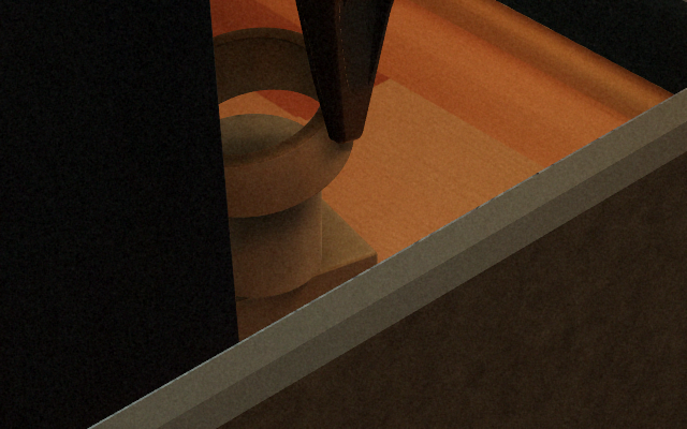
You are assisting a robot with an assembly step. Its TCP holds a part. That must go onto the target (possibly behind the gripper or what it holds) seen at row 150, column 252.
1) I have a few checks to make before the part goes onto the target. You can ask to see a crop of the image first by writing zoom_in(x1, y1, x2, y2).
zoom_in(160, 10, 440, 290)
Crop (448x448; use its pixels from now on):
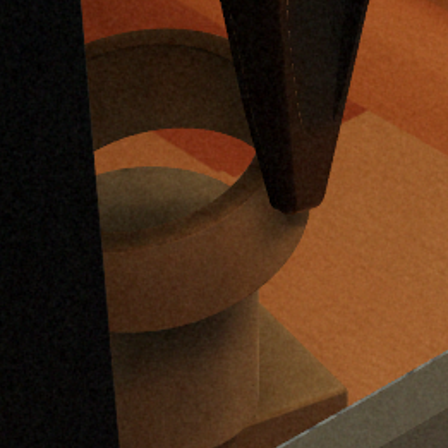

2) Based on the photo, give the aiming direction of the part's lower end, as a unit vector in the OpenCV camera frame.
[0.17, 0.67, 0.72]

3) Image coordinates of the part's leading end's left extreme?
(6, 242)

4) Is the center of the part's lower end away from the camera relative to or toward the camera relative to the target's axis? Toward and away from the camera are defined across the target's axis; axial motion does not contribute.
Toward

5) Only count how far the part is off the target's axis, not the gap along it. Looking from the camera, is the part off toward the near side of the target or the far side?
Near side

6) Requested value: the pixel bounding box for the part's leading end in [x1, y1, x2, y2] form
[6, 109, 310, 334]

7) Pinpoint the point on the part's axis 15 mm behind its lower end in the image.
(134, 136)

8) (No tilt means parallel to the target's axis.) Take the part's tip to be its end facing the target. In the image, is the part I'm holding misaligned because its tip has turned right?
Yes

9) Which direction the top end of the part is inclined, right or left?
It is inclined to the left.

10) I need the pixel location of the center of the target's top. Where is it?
(148, 224)

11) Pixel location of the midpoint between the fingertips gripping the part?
(149, 194)

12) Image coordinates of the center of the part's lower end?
(158, 219)

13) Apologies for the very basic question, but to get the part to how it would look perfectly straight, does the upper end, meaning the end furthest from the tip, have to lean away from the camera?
Yes

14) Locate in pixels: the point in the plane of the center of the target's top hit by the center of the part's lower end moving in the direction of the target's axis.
(158, 253)
